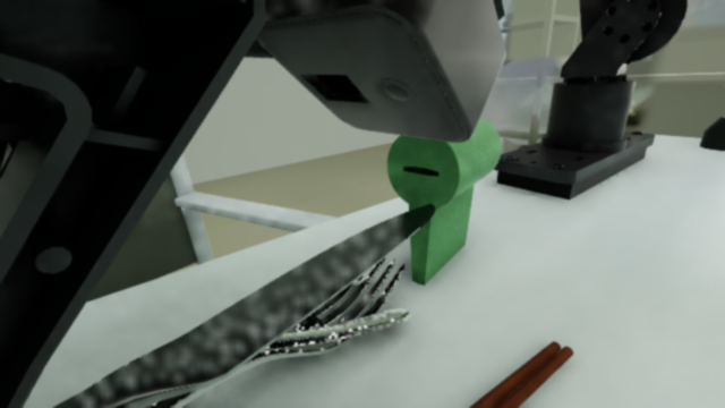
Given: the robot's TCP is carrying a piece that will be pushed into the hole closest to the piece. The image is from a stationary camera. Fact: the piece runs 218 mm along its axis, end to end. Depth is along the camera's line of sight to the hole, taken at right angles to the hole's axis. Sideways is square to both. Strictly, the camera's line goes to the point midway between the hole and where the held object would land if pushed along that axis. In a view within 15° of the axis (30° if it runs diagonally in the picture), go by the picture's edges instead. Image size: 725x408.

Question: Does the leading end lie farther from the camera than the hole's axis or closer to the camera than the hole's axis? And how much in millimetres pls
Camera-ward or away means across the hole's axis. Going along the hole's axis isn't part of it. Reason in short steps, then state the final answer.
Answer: Leading end at [432, 204], hole at [420, 170]
Gap along the axis ≈ 10.3 mm
Pushed straight in, it lands at [444, 197]
Its miss has a component of 7.5 px closer to the camera
Scale that way ≈ 1.99 px/mm
Offset = 7.5 / 1.99 = 3.8 mm
=> 3.8 mm closer
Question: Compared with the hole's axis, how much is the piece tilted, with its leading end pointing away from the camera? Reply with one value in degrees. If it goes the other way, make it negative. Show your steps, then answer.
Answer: If it were straight, the piece would be seen about 34° from end-on
It's seen about 36° from end-on
Its tail end leans 36 - 34 = 2° farther from the camera, so its leading end points closer to the camera
=> -2
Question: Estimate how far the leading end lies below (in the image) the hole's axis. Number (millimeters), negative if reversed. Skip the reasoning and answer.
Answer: 15.0
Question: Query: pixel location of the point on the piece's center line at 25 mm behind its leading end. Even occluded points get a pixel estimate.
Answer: [397, 227]
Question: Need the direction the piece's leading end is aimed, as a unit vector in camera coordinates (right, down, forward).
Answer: [0.65, -0.32, 0.69]
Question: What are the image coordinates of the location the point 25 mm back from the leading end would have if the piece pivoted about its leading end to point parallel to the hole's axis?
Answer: [399, 227]
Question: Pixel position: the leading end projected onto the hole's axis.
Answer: [407, 176]
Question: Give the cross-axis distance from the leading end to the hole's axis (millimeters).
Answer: 15.5
